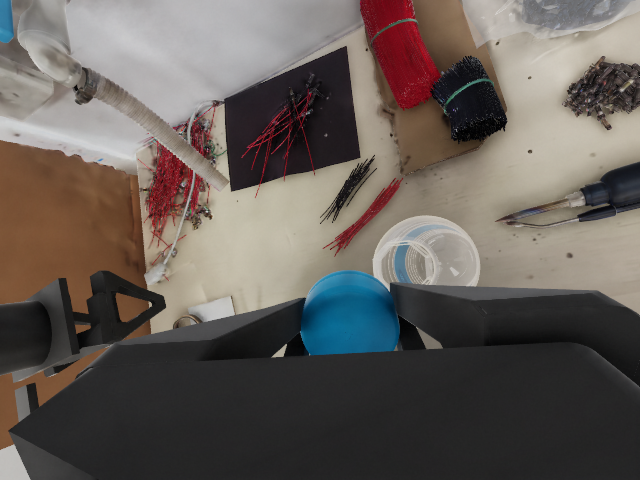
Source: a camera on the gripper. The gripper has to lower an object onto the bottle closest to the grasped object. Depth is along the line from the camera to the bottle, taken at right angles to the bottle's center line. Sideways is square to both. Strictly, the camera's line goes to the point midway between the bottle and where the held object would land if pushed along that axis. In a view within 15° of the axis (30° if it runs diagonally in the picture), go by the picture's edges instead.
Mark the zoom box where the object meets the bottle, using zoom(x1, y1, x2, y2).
zoom(280, 200, 480, 400)
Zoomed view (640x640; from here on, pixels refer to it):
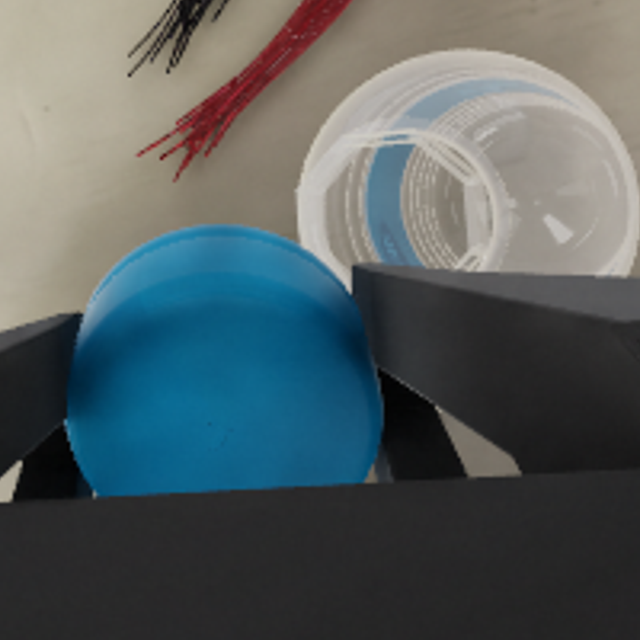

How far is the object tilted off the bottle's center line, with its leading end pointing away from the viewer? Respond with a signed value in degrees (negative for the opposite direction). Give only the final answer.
14

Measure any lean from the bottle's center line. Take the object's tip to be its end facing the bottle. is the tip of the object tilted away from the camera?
yes

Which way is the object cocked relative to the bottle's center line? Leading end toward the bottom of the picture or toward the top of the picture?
Up
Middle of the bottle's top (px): (383, 220)
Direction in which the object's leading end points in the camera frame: [0.08, -0.27, 0.96]

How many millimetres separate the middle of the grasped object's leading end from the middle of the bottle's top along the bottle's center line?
Unclear from nearly end-on: probably 35 to 51 mm. A side view would settle it.
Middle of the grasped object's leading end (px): (221, 357)

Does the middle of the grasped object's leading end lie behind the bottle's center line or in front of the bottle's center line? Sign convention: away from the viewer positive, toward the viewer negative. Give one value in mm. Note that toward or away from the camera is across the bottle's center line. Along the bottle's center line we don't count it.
14

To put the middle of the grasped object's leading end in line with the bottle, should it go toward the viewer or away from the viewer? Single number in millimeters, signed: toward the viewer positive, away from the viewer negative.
14
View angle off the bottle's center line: 13 degrees
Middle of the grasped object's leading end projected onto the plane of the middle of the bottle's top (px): (315, 317)
